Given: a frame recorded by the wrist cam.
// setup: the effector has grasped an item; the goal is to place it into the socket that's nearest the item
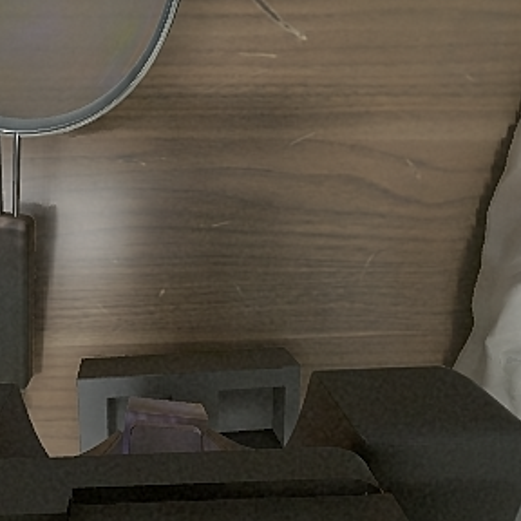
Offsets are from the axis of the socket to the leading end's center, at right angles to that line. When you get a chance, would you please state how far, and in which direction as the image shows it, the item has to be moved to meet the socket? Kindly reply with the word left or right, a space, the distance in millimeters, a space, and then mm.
left 8.5 mm
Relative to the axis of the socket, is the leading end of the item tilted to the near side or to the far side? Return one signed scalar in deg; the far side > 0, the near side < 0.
19
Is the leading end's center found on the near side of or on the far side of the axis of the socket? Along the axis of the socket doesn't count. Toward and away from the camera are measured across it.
Near side
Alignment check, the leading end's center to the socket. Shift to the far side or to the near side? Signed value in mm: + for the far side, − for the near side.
8.2
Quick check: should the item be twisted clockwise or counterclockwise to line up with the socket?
counterclockwise
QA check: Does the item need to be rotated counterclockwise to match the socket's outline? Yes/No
Yes
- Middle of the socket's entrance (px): (142, 427)
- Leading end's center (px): (162, 440)
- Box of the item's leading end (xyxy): [121, 396, 202, 487]
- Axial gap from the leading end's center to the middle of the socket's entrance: 19.6 mm
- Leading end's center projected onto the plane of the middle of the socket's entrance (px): (158, 409)
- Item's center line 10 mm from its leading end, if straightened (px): (165, 459)
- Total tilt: 20°
